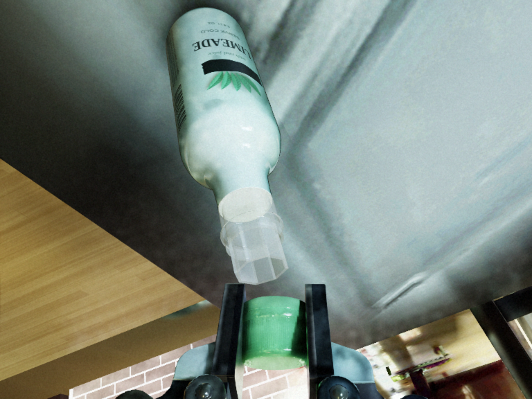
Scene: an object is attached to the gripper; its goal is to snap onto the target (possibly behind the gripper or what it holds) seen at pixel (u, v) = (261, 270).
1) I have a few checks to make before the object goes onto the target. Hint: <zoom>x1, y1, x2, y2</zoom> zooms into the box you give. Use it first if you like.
<zoom>150, 190, 340, 380</zoom>
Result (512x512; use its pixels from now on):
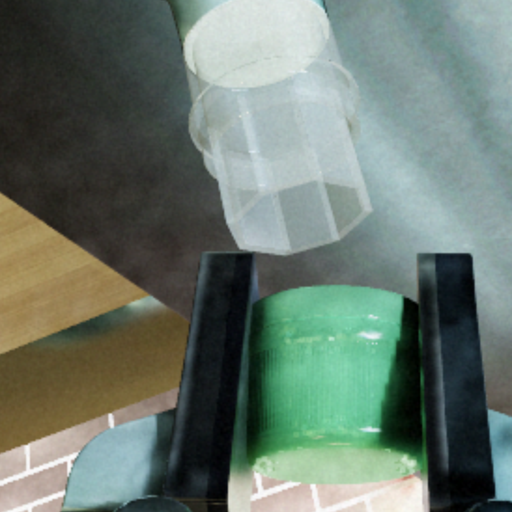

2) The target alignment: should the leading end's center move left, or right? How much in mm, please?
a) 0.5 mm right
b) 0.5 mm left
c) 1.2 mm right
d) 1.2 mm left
d

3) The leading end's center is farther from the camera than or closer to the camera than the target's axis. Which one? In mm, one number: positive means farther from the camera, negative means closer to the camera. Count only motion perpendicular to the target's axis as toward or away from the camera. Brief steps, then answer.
Leading end at (334, 316), target at (300, 217)
Gap along the axis ≈ 11.3 mm
Pushed straight on, it lands at (316, 245)
Its miss has a component of 31.4 px farther from the camera
Scale that way ≈ 3.41 px/mm
Offset = 31.4 / 3.41 = 9.2 mm
Answer: 9.2

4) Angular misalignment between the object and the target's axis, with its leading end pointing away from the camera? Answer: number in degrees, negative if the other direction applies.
-4

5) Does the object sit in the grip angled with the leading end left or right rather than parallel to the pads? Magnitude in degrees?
1° left

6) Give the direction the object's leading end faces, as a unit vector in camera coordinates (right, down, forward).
[0.00, -0.83, 0.55]

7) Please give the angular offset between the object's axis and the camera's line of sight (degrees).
71
